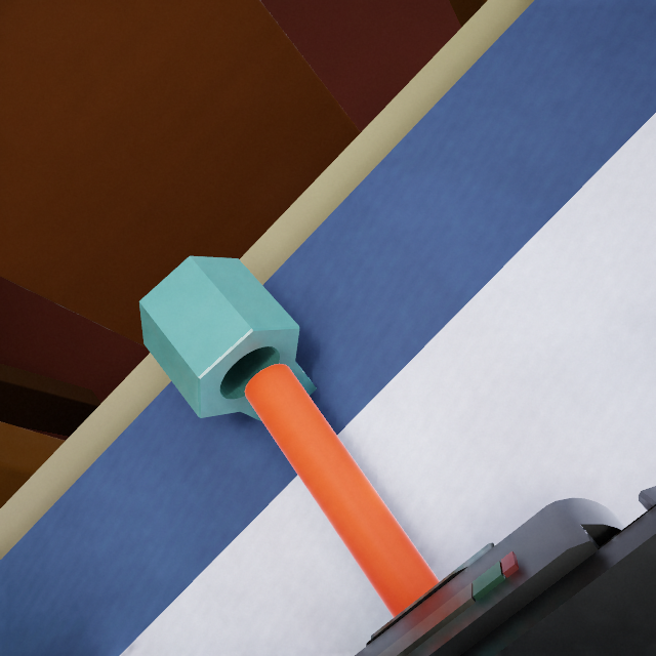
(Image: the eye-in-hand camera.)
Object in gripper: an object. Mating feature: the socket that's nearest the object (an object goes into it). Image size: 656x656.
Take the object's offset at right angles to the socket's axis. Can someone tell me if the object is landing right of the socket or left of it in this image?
It's landing right of it.

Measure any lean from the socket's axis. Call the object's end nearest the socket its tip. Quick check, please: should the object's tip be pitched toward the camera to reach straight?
No

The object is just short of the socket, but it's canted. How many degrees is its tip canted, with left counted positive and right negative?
-5°

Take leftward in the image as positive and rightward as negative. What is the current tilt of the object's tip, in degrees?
-5°

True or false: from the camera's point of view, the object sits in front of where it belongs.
False

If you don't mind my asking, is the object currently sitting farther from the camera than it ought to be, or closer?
farther
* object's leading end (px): (265, 379)
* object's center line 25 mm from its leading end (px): (321, 461)
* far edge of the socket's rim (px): (261, 385)
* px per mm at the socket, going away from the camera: 2.0
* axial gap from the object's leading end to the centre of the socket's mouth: 2 mm
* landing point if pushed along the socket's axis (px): (261, 373)
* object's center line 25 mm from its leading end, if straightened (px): (328, 454)
